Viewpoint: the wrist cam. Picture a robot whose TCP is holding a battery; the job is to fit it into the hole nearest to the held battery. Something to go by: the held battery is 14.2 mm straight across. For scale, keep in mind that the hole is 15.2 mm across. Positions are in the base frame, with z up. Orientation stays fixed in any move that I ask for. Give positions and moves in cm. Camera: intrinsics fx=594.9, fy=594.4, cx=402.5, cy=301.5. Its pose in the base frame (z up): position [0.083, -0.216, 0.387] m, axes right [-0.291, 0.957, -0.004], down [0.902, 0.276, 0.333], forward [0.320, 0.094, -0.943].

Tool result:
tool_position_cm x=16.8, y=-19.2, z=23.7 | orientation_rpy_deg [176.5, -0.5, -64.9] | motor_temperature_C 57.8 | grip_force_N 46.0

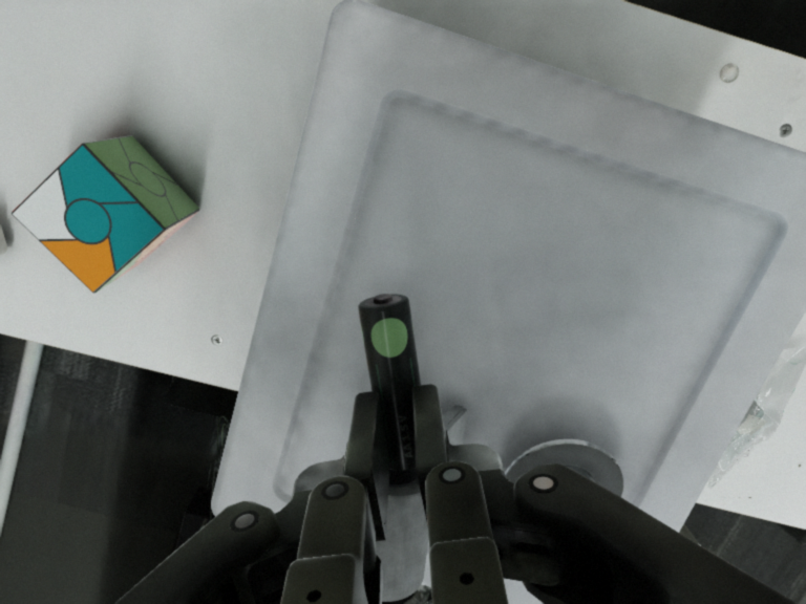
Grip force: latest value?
46.0 N

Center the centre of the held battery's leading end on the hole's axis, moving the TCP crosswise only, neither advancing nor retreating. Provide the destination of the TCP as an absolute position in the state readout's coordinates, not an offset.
x=16.9, y=-19.6, z=23.7
